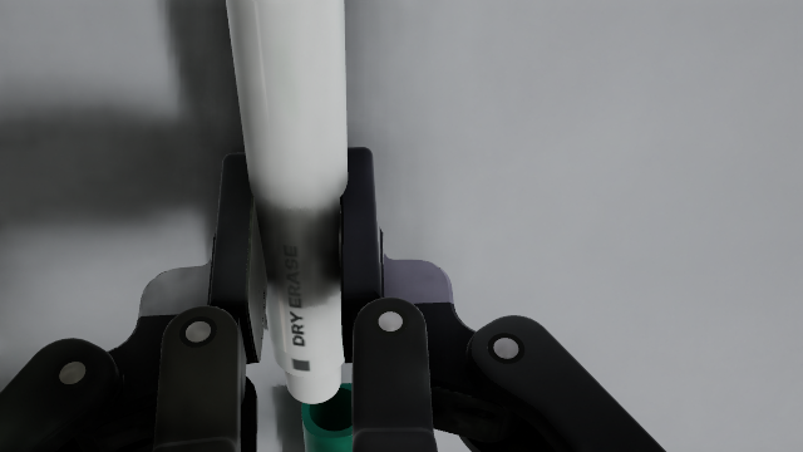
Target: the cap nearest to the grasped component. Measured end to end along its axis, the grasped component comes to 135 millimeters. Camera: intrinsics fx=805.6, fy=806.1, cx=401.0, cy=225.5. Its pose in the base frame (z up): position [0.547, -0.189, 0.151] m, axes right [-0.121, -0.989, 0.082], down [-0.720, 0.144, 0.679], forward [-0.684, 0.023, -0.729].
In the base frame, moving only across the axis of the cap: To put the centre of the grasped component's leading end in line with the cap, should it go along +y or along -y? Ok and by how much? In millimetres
4.7 mm -y
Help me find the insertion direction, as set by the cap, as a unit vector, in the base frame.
[-0.99, 0.15, 0.00]
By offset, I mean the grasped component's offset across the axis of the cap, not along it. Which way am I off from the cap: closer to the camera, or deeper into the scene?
Closer to the camera.
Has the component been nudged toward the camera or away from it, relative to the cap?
Toward it
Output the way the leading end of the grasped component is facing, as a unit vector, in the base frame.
[-0.99, 0.15, 0.00]
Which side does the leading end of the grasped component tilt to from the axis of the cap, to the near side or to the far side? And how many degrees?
0.1° to the near side
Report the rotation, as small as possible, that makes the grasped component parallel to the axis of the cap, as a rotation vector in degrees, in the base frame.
[0, 0, 0]
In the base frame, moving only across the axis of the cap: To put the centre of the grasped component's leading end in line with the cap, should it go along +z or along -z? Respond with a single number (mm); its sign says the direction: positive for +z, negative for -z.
-8.3
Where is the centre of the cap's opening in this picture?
(335, 408)
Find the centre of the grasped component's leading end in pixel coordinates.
(314, 383)
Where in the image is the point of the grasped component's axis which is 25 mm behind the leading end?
(308, 315)
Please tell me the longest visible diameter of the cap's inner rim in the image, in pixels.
53
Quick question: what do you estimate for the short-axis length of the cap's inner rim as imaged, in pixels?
44
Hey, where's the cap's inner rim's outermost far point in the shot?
(333, 387)
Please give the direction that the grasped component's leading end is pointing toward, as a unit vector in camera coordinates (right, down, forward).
[-0.03, 0.73, 0.68]
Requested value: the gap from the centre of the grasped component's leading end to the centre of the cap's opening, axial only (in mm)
23.4
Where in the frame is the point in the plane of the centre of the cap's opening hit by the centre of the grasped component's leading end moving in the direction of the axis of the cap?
(318, 436)
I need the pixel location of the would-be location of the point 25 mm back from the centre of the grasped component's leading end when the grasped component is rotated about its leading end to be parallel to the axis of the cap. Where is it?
(309, 315)
